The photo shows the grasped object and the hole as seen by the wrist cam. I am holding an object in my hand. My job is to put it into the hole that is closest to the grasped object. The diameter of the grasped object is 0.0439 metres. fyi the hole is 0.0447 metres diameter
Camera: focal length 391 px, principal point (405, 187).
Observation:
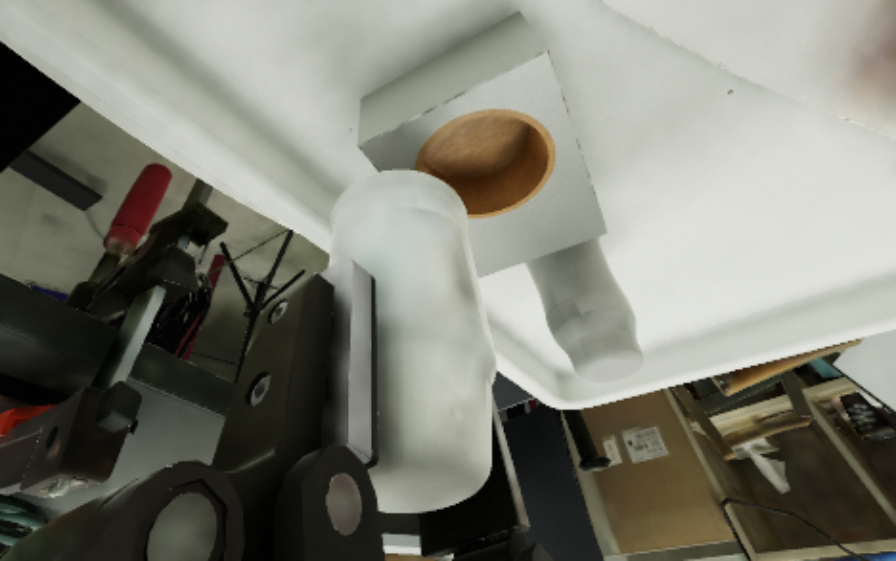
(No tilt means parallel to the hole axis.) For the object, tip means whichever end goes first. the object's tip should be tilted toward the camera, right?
yes

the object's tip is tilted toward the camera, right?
no

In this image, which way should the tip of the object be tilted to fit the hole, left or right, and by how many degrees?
Right, 2 degrees

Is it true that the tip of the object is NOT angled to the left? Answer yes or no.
no

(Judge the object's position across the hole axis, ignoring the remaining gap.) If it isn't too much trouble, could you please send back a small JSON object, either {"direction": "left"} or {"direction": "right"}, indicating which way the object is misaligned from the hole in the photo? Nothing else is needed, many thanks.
{"direction": "left"}
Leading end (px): (398, 225)
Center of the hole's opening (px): (484, 170)
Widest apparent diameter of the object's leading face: 137 px
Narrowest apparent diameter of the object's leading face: 105 px
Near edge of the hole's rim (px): (480, 116)
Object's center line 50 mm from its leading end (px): (407, 375)
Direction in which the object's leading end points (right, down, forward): [-0.05, -0.57, 0.82]
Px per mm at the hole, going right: 2.9
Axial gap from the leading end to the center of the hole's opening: 19.1 mm
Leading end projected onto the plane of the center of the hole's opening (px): (397, 185)
